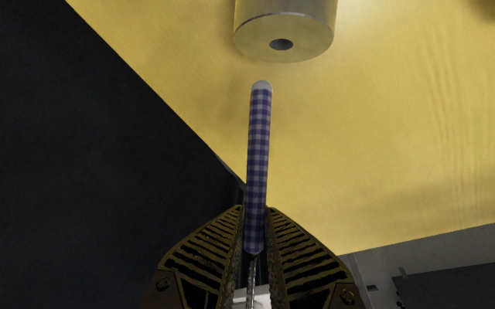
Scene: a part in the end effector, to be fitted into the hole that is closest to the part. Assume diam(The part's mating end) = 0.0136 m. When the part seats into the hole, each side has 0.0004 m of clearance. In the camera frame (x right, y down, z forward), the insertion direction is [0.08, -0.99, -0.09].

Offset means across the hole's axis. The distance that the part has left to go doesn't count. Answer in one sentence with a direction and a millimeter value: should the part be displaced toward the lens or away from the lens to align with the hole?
It should be displaced 2.4 mm away from the lens.
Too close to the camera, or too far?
Too close.
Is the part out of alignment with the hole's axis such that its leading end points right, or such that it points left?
Left
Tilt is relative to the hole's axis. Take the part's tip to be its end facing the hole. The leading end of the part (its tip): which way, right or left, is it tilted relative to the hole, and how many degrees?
Left, 2°
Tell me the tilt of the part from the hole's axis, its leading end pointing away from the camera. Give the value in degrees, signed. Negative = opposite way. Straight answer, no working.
+14
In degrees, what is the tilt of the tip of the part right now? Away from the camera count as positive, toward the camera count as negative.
+14°
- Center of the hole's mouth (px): [281, 44]
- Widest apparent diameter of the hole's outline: 24 px
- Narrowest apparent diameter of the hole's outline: 12 px
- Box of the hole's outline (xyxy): [269, 38, 293, 50]
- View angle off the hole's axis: 65 degrees
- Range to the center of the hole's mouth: 13.5 cm
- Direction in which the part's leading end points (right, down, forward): [0.06, -0.99, 0.15]
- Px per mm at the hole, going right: 1.7
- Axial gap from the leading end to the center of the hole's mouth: 23.0 mm
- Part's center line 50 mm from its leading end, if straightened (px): [255, 162]
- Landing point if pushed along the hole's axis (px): [265, 42]
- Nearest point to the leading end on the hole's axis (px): [277, 83]
